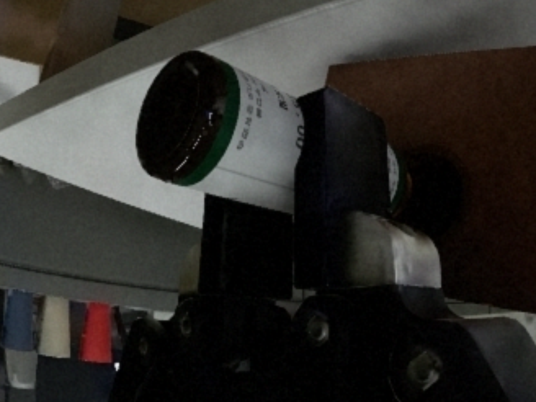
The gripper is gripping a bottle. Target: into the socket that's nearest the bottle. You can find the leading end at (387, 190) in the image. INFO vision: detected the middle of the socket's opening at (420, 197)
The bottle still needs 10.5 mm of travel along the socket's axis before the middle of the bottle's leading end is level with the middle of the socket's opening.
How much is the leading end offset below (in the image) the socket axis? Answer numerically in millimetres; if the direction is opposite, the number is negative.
2.1
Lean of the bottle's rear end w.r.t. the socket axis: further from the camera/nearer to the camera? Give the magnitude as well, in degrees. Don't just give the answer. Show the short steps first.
Leading end at (387, 190)
50 mm back along its center line: (252, 142)
If it were straight, that would be at (253, 134)
The difference has a component of 2.1 px nearer to the camera
At about 3.09 px/mm, that's 2.1 / 3.09 = 0.7 mm
Its rear end leans asin(0.7 / 50) = 1° that way, so its leading end points further from the camera
Answer: nearer, 1°
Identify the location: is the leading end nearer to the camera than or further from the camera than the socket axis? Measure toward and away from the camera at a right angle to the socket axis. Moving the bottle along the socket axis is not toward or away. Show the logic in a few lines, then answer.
Leading end at (387, 190), socket at (420, 197)
Gap along the axis ≈ 10.5 mm
Pushed straight in, it lands at (405, 198)
Its miss has a component of 13.3 px further from the camera
Scale that way ≈ 2.91 px/mm
Offset = 13.3 / 2.91 = 4.6 mm
Answer: further
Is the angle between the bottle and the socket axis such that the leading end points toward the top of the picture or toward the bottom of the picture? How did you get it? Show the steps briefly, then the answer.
Leading end at (387, 190)
50 mm back along its center line: (252, 142)
If it were straight, that would be at (253, 134)
The difference has a component of 7.7 px toward the bottom of the picture
At about 5.02 px/mm, that's 7.7 / 5.02 = 1.5 mm
Its rear end leans asin(1.5 / 50) = 2° that way, so its leading end points toward the top of the picture
Answer: up
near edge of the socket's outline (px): (458, 213)
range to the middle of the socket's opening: 13.9 cm
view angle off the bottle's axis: 34°
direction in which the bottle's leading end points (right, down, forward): [0.63, 0.28, 0.72]
